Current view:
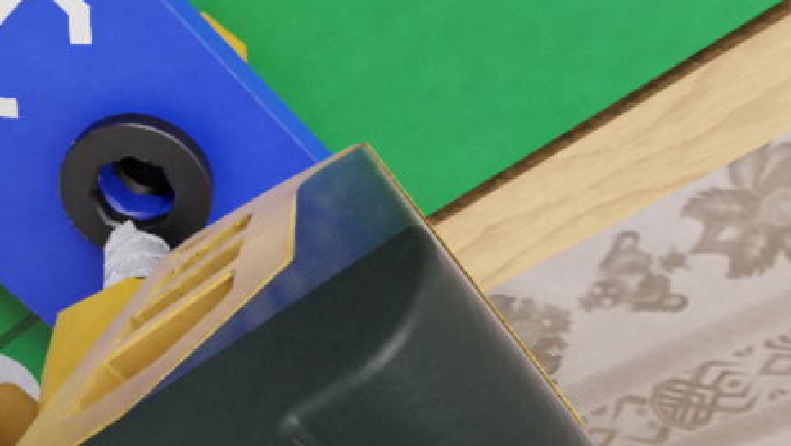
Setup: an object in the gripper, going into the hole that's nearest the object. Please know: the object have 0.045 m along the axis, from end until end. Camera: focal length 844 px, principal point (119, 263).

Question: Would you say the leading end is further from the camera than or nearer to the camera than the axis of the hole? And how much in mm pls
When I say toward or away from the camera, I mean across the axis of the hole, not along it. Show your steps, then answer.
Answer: Leading end at (136, 246), hole at (133, 196)
Gap along the axis ≈ 2.3 mm
Pushed straight in, it lands at (139, 238)
Its miss has a component of 36.8 px further from the camera
Scale that way ≈ 5.34 px/mm
Offset = 36.8 / 5.34 = 6.9 mm
Final answer: Further, 6.9 mm
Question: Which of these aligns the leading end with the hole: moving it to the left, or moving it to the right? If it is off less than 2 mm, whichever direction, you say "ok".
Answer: Left
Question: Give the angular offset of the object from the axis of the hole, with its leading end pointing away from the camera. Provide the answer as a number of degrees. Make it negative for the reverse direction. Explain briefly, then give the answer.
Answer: Leading end at (136, 246)
10 mm back along its center line: (138, 281)
If it were straight, that would be at (121, 284)
The difference has a component of 7.5 px nearer to the camera
At about 5.37 px/mm, that's 7.5 / 5.37 = 1.4 mm
Its tail end leans asin(1.4 / 10) = 8° that way, so its leading end points further from the camera
Final answer: 8
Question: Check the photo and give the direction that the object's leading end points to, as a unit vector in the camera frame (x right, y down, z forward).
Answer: [-0.01, -0.53, 0.85]
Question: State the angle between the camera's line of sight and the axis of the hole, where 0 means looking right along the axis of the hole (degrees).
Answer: 33°
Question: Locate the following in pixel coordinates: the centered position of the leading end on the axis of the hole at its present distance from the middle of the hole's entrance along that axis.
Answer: (129, 203)
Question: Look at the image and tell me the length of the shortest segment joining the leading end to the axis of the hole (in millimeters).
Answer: 7.7 mm
